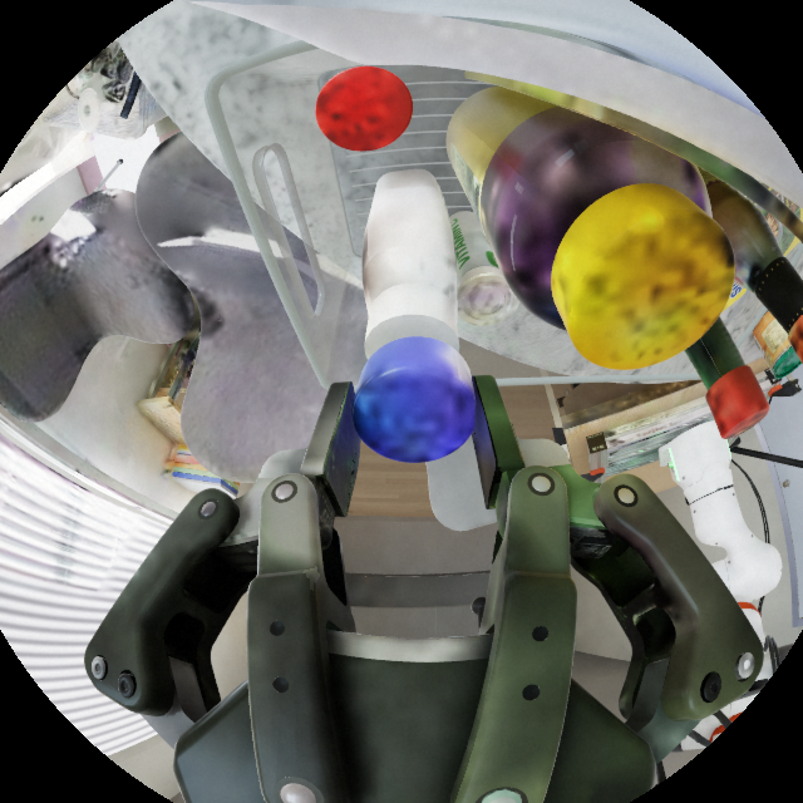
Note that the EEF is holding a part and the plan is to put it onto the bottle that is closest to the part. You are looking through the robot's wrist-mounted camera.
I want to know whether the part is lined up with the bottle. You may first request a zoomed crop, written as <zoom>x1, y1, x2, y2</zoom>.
<zoom>250, 240, 480, 470</zoom>
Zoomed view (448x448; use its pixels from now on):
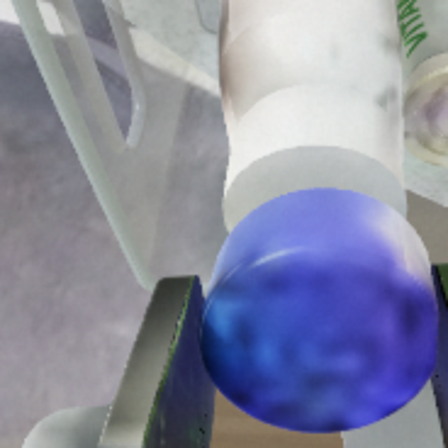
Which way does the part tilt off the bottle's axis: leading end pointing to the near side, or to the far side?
far side
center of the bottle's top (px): (315, 216)
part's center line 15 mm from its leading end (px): (321, 346)
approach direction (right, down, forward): [0.00, -0.85, 0.53]
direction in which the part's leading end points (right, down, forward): [0.05, -0.64, 0.77]
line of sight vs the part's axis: 37°
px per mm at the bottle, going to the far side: 3.5
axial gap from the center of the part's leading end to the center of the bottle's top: 16.3 mm
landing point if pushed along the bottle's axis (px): (320, 217)
